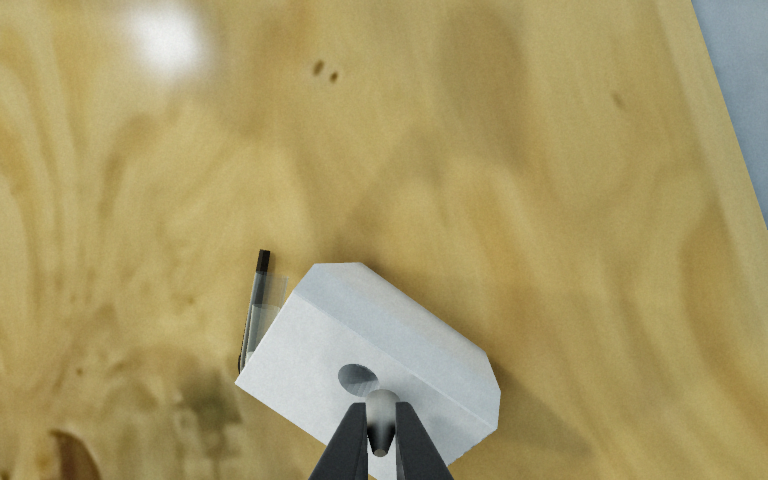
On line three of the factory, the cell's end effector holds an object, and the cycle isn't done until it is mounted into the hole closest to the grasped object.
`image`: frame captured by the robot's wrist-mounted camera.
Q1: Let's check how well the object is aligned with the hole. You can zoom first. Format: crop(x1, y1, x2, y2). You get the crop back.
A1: crop(300, 320, 460, 480)
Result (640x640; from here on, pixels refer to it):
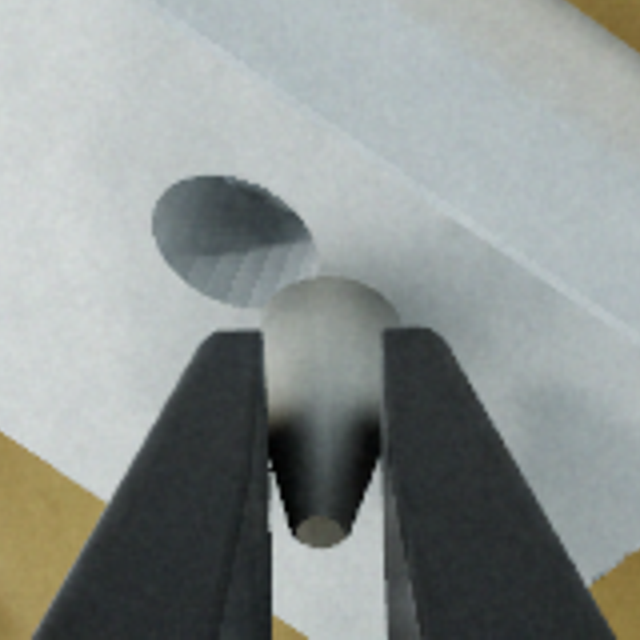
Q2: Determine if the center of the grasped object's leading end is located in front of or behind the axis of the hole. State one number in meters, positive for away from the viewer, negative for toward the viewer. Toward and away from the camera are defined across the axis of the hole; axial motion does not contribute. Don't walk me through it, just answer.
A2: 0.0024
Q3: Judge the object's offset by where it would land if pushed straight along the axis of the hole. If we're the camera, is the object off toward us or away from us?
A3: away from us
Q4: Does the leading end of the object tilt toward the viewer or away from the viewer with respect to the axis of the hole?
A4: away
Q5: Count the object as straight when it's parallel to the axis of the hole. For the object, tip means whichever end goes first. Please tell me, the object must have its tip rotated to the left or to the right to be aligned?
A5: To the right.
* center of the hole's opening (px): [234, 243]
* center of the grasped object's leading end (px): [329, 333]
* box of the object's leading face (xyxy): [256, 275, 403, 389]
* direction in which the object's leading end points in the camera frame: [0.03, -0.41, 0.91]
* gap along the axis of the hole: 0.0012 m
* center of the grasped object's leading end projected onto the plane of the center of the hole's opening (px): [335, 319]
